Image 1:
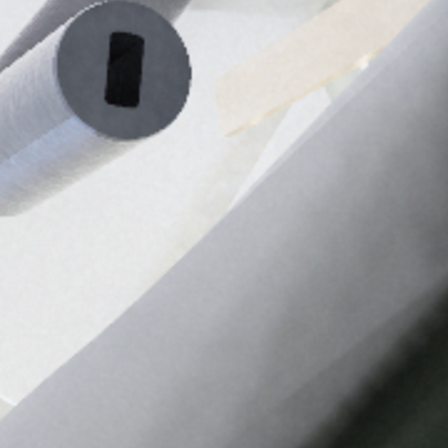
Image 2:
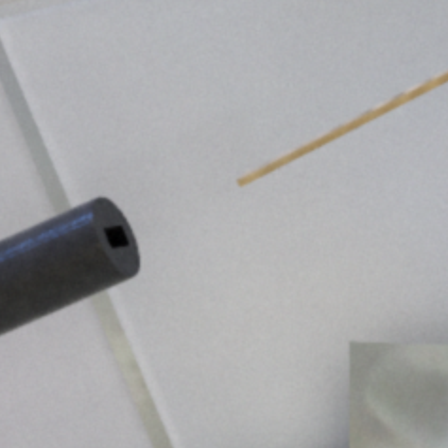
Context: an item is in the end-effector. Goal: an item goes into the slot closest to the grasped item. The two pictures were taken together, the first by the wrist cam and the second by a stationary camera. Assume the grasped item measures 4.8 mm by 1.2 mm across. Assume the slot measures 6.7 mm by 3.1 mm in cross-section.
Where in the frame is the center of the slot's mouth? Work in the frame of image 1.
(124, 69)
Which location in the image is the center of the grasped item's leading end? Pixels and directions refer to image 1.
(224, 107)
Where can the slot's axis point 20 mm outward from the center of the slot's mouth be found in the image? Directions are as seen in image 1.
(204, 15)
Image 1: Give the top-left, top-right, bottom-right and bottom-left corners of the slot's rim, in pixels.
(110, 29), (144, 35), (138, 109), (104, 103)
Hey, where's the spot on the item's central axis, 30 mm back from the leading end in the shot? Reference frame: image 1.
(357, 28)
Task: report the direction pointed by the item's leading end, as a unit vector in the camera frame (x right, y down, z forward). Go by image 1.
[-0.35, 0.17, 0.92]
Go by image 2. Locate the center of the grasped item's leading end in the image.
(242, 180)
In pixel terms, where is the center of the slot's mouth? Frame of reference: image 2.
(116, 236)
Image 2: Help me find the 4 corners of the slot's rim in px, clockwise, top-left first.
(103, 228), (121, 225), (129, 245), (111, 248)
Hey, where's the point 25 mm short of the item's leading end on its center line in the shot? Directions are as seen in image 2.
(391, 103)
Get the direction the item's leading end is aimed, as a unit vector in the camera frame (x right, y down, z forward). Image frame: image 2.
[-0.84, 0.42, 0.34]
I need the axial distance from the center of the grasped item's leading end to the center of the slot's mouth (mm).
24.3 mm
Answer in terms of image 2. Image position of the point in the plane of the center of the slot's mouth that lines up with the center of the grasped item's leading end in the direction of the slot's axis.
(94, 245)
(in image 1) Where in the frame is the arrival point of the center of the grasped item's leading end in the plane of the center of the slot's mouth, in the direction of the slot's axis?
(124, 165)
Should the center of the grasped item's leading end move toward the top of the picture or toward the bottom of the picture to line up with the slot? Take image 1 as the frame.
Up
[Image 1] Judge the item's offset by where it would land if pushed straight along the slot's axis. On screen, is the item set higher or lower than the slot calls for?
lower
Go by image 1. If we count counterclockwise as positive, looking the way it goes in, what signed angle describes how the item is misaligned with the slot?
13°
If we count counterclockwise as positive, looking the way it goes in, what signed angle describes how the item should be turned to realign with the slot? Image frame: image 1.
-13°
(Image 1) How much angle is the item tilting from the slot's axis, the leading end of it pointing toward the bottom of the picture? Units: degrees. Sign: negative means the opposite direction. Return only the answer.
-2
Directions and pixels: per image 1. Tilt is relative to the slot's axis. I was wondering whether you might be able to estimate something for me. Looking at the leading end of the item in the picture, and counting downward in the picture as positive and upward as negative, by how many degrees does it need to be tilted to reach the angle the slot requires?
+2°
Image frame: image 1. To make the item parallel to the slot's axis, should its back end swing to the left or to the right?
Right
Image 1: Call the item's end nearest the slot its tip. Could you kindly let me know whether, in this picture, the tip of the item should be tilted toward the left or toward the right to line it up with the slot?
The tip should be tilted toward the left.
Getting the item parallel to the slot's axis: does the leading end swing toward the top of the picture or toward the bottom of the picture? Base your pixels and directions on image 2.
Up
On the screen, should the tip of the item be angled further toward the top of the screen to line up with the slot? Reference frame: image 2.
Yes
